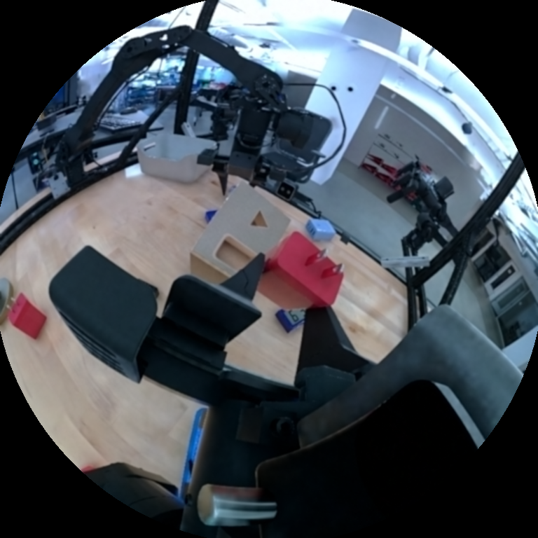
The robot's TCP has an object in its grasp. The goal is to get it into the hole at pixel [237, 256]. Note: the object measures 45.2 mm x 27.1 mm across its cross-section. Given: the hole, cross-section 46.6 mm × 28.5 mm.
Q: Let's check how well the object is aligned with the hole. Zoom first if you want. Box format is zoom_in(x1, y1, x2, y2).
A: zoom_in(190, 170, 370, 350)
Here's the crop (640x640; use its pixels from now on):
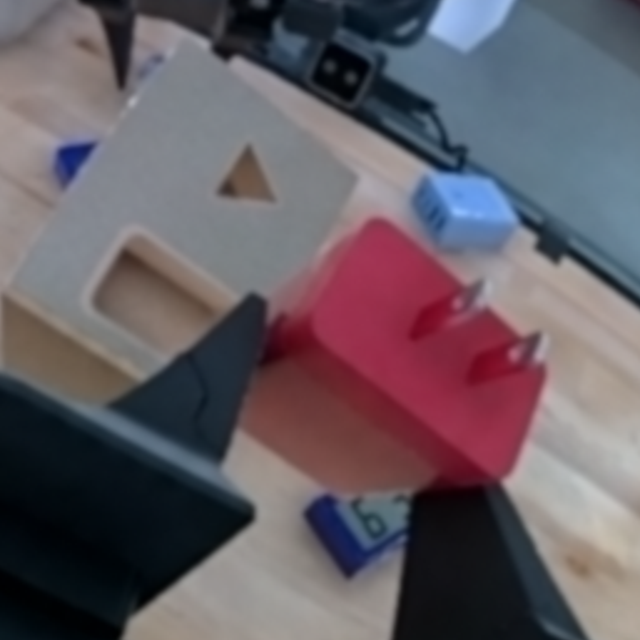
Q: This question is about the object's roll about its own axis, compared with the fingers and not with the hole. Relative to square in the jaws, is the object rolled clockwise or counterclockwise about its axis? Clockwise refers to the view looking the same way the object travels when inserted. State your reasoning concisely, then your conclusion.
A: Across its leading end, its midline runs from x=219, y=347 to x=369, y=458
Square in the fingers, that would run from x=214, y=357 to x=373, y=448
So it's rolled about 7° clockwise
=> clockwise
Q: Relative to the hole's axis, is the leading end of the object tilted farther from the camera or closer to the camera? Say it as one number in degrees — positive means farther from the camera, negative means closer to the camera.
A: 3
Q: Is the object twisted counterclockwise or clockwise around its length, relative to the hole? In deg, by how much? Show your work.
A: Across its leading end, its midline runs from x=219, y=347 to x=369, y=458
Matched to the hole, that would run from x=214, y=356 to x=373, y=449
So it's rolled about 6° clockwise
=> 6° clockwise
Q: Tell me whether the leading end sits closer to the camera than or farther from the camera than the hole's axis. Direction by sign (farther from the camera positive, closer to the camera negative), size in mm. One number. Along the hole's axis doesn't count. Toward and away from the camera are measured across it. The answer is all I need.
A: 9.3
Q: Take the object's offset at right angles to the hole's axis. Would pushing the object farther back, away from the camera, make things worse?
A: Yes
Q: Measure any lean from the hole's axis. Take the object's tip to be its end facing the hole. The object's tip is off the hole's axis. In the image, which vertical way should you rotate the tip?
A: Up
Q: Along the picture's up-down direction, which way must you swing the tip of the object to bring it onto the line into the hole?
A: Upward
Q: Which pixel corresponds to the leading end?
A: x=297, y=405
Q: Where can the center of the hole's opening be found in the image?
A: x=169, y=306
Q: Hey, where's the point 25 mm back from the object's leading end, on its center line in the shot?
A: x=352, y=384
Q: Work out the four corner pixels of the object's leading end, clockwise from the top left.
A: x=248, y=303, x=391, y=412, x=345, y=505, x=188, y=396
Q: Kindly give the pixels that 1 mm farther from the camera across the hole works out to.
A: 3.0
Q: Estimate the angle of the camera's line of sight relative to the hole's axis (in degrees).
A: 19
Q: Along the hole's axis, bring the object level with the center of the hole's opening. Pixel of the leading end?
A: x=195, y=387
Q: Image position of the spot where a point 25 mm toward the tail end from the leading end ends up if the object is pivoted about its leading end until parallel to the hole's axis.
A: x=359, y=415
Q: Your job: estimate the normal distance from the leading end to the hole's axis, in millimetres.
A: 27.1
